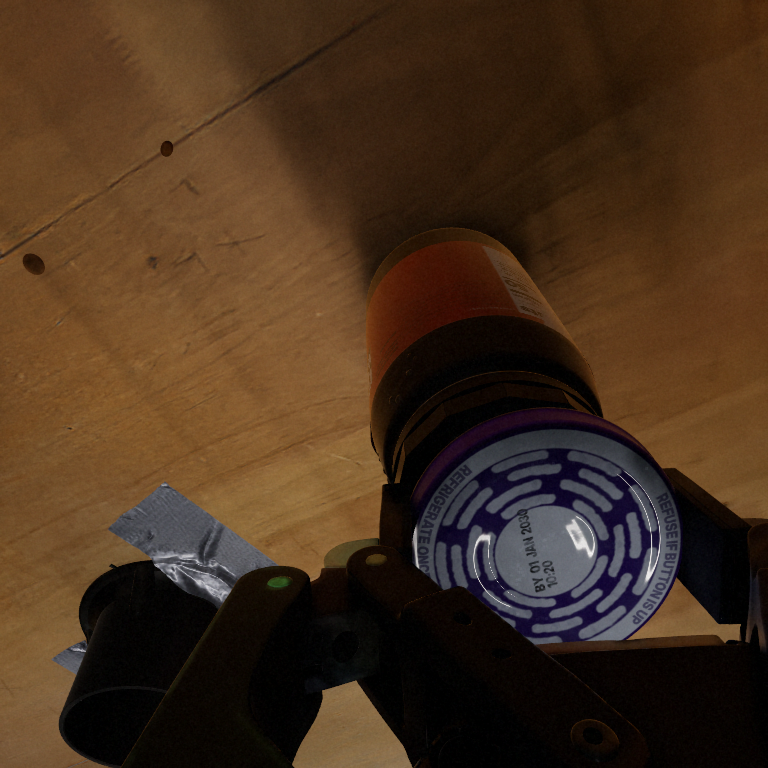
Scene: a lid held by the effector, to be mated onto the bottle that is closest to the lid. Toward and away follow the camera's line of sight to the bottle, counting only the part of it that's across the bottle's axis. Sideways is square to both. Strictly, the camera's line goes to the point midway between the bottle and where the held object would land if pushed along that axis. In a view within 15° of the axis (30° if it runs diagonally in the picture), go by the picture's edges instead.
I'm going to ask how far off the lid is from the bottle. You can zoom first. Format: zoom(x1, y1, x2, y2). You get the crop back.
zoom(320, 358, 730, 768)
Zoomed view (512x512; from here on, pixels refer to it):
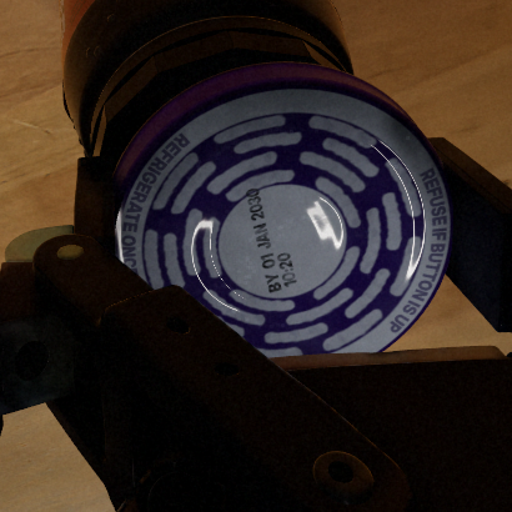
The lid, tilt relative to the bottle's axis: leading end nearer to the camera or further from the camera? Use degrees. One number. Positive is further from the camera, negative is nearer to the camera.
14.3
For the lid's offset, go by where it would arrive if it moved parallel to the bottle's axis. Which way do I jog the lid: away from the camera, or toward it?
toward
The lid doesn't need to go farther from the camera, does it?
No, it doesn't.
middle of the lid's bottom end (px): (271, 220)
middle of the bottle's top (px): (234, 168)
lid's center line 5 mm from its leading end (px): (277, 233)
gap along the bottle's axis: 14 mm
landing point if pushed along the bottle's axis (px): (254, 175)
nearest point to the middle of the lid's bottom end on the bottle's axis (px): (249, 213)
